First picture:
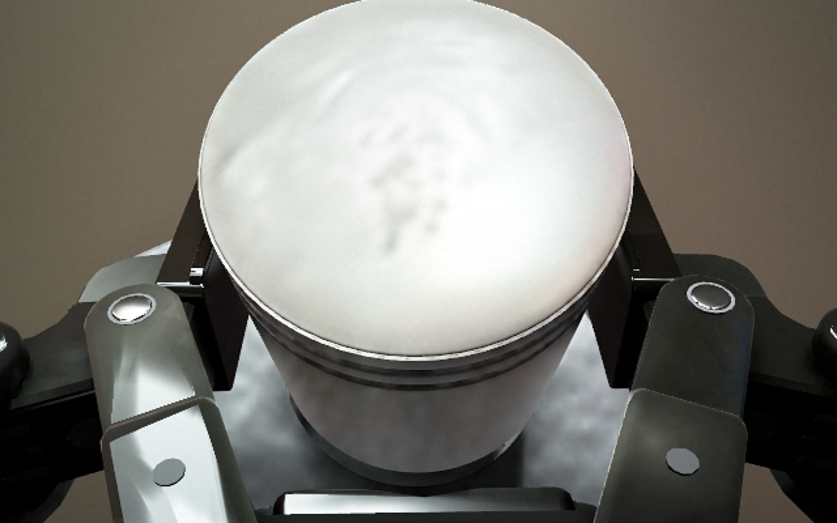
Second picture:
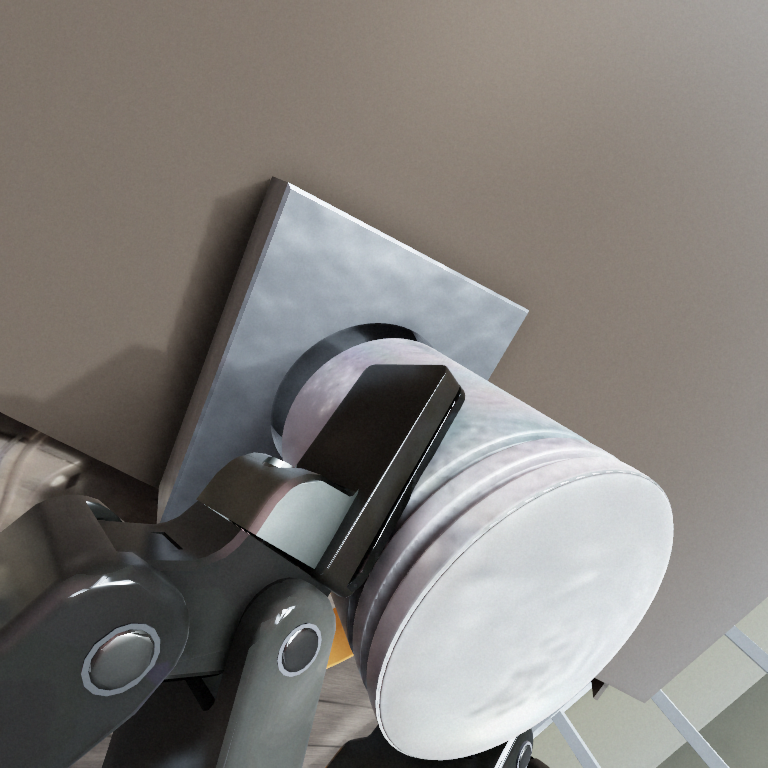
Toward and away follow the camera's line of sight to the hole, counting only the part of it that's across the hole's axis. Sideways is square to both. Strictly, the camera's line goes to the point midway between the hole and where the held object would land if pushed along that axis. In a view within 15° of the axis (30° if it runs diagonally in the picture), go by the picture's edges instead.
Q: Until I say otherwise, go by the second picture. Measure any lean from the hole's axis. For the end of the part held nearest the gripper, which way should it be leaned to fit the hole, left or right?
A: left
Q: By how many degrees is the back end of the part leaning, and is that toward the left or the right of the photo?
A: 3°, toward the right.
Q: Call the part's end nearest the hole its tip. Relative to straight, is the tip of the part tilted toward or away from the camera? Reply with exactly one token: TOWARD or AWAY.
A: AWAY
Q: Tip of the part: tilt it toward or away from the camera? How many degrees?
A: Toward, 5°
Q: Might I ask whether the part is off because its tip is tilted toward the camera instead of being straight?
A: No
